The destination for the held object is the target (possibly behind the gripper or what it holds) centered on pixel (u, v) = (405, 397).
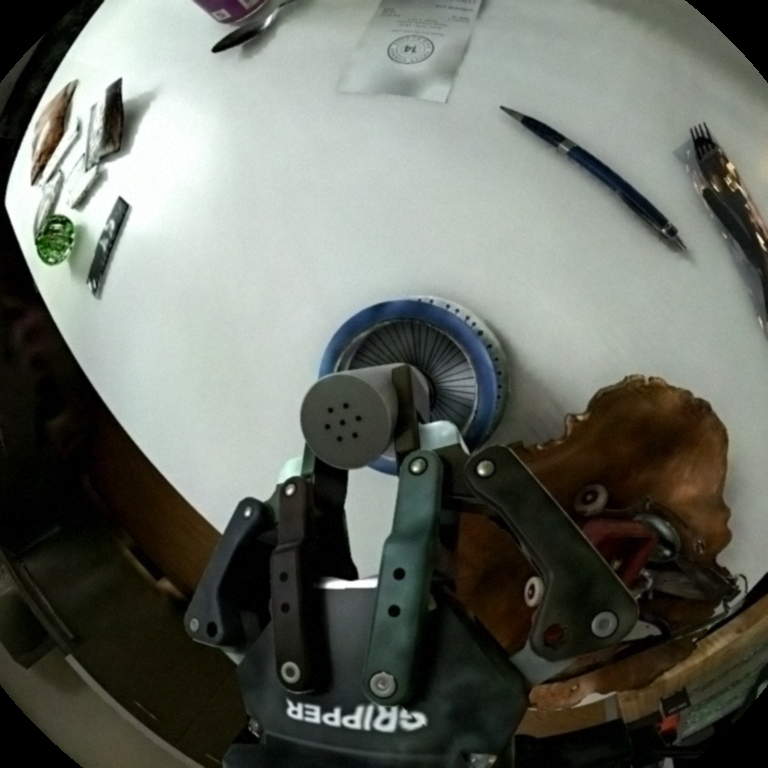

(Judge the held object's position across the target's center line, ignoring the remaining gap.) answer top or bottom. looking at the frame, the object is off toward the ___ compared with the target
top
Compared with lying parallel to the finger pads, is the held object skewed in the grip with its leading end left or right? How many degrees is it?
1° left
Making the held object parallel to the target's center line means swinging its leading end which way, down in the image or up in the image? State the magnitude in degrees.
6° up
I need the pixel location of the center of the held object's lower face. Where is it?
(399, 392)
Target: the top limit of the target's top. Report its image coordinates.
(406, 370)
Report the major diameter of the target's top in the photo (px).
54
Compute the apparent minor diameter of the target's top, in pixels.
51
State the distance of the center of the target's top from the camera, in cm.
18.6 cm
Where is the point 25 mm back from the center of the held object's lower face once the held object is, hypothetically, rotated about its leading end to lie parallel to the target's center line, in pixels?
(389, 404)
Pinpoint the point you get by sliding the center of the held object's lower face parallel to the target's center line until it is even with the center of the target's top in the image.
(402, 389)
